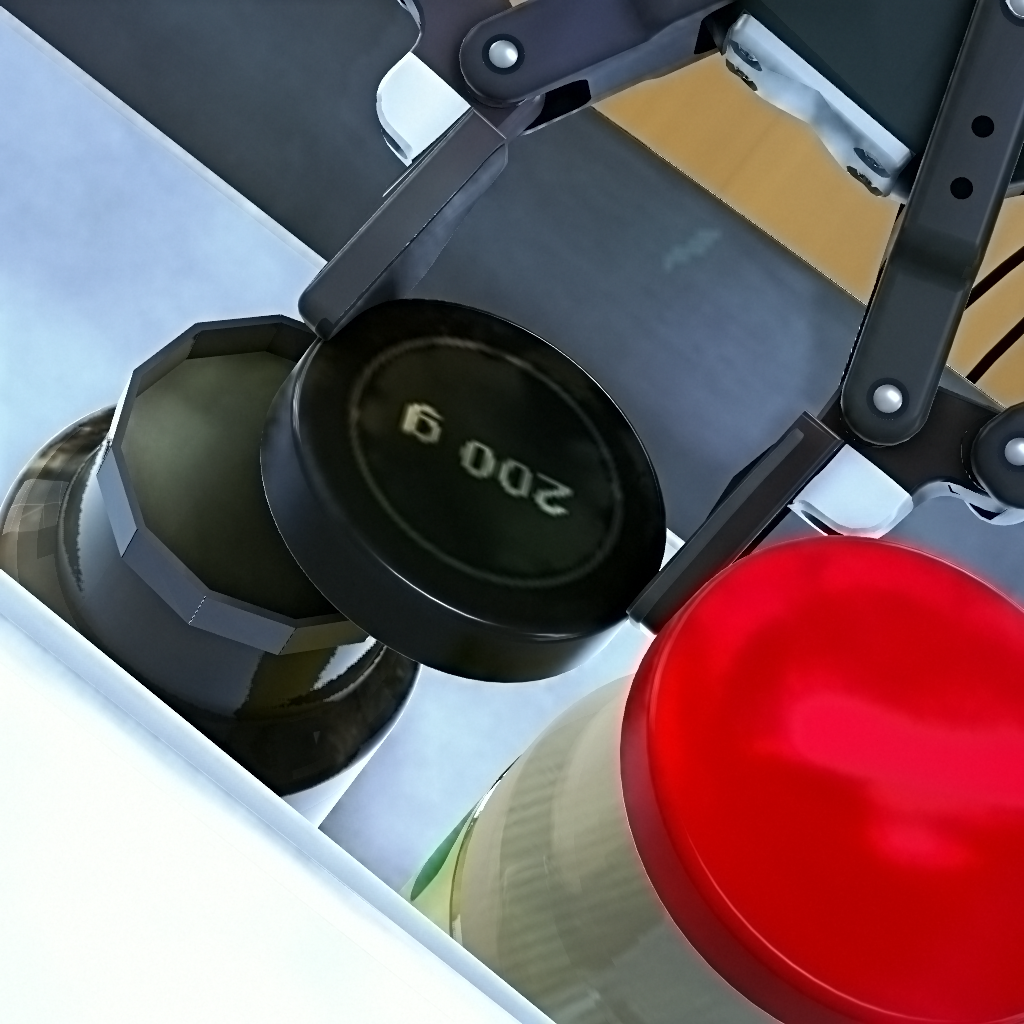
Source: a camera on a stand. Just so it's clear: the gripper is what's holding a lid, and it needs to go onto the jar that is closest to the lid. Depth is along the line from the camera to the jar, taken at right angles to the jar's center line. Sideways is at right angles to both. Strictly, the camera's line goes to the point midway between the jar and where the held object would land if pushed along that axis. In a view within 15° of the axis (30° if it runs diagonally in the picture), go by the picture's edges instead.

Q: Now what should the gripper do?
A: Swing the lid's tail end 2 degrees to the left and 10 degrees nearer to the camera, pivoting on its bottom. Shift the lid 22.6 mm to the left and 1.2 mm further from the camera. Then slide it straight on.
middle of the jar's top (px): (288, 467)
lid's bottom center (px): (450, 508)
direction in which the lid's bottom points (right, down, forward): [-0.45, 0.56, 0.69]
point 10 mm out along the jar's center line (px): (308, 433)
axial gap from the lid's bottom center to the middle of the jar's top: 15.1 mm
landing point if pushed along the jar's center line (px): (415, 557)
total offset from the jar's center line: 22.7 mm
